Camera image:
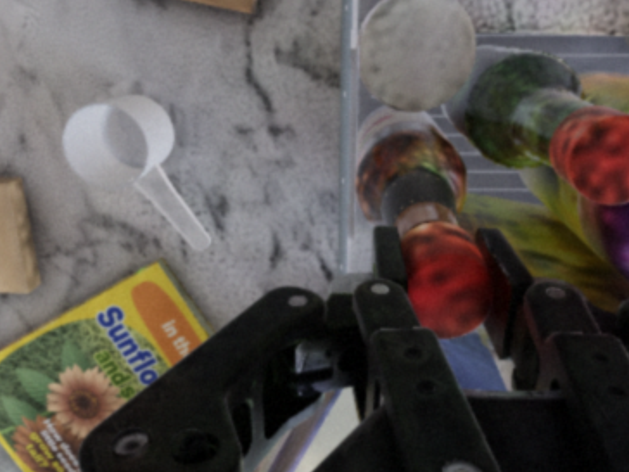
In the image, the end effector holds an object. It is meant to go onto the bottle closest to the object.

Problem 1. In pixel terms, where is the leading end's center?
[434, 262]

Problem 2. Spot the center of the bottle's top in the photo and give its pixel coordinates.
[432, 253]

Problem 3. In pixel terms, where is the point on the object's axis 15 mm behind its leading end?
[443, 286]

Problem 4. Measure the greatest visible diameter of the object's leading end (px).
88

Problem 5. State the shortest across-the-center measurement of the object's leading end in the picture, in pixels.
77

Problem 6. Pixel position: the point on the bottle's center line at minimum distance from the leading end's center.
[435, 261]

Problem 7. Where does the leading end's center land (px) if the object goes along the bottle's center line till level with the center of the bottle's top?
[431, 253]

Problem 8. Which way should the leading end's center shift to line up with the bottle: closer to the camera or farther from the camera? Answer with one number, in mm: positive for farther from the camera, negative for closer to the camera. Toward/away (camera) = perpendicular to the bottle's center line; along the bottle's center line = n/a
0

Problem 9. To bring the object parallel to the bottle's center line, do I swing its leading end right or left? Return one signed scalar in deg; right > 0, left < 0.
0.9

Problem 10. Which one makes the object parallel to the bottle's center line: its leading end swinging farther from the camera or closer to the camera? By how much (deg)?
4.2° farther
